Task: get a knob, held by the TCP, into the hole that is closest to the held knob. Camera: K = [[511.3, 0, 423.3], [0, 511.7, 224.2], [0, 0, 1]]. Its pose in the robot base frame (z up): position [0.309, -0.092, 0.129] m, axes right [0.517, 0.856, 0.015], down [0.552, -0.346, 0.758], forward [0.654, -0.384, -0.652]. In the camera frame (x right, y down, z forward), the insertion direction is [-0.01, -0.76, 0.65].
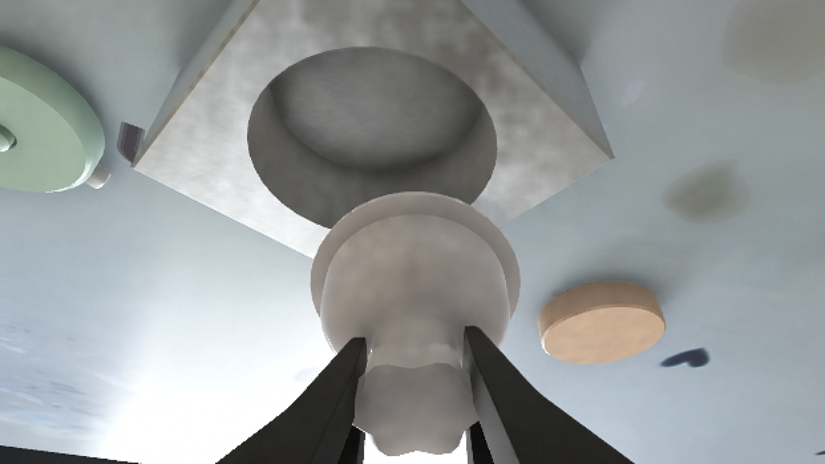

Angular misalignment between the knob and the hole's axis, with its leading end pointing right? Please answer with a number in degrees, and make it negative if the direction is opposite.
1

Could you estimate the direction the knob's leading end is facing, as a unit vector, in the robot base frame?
[0.32, -0.19, -0.93]

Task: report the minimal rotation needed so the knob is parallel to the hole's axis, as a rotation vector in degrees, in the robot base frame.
[11, 19, 0]

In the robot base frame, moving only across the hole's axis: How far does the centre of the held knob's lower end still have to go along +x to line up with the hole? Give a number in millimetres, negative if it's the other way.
-30.1

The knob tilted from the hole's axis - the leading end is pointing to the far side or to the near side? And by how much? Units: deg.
22 degrees to the far side

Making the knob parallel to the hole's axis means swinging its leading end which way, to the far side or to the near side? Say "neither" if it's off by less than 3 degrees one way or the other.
Near side

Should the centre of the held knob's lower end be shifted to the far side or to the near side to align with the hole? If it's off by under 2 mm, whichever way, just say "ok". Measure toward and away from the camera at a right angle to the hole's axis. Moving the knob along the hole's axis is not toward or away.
Near side
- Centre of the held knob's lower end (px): x=415, y=283
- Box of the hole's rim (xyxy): [247, 46, 496, 236]
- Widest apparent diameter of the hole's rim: 251 px
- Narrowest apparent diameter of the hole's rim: 189 px
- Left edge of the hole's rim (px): x=249, y=154
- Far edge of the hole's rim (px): x=375, y=236
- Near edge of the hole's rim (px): x=372, y=46
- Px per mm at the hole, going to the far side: 3.2
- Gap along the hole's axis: 15.0 mm
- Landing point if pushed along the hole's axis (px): x=415, y=238
